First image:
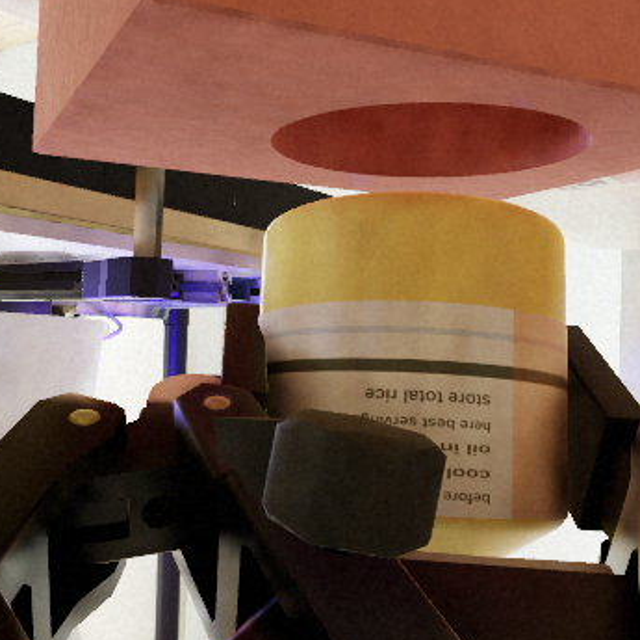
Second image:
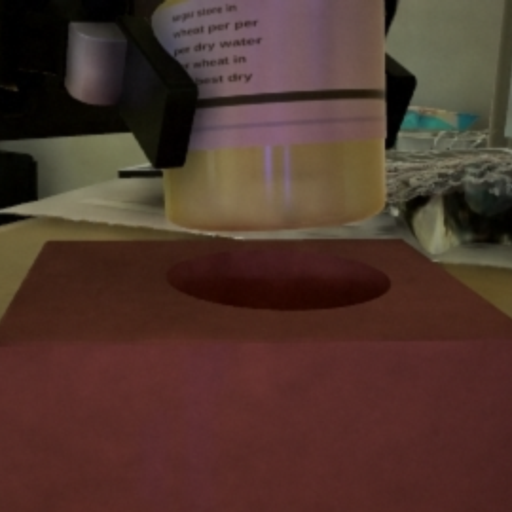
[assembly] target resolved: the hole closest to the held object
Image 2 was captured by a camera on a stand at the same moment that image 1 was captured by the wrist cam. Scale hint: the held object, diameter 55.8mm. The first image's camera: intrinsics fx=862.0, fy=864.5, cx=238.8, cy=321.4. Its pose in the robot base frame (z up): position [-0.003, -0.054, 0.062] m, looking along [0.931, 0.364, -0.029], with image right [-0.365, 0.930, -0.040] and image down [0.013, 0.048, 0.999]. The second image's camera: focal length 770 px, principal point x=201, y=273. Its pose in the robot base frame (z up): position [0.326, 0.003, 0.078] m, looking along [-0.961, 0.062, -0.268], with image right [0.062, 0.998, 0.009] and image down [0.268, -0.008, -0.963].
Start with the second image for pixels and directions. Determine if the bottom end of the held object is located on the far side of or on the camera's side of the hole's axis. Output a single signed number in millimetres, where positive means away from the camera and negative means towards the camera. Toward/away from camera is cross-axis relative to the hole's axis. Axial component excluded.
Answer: -2.3
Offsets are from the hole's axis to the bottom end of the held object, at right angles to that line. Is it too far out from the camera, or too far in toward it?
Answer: Too far in toward the camera, 2.3 mm.
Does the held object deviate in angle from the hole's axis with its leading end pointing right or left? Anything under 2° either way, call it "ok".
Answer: right
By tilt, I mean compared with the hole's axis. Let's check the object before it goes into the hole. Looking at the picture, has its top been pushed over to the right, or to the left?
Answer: Left
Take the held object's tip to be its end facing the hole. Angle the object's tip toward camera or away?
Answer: away
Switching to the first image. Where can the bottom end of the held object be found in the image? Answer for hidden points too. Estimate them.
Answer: x=409, y=228
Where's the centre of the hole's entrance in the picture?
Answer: x=426, y=146
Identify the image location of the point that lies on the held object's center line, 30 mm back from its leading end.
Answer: x=405, y=388
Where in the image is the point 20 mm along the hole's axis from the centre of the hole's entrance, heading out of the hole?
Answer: x=422, y=253
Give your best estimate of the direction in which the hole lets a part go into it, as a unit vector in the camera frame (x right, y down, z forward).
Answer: [0.04, -1.00, 0.03]
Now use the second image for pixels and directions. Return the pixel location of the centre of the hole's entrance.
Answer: x=277, y=276
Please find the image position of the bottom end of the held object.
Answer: x=274, y=220
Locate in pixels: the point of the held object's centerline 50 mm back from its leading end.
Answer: x=265, y=15
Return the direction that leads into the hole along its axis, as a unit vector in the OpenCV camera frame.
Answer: [-0.01, 0.96, 0.27]
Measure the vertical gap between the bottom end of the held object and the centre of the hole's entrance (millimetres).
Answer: 15.3 mm
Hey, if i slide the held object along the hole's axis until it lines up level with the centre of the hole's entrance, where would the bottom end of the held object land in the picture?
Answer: x=272, y=278
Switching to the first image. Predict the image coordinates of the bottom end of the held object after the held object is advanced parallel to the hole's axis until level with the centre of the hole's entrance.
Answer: x=412, y=147
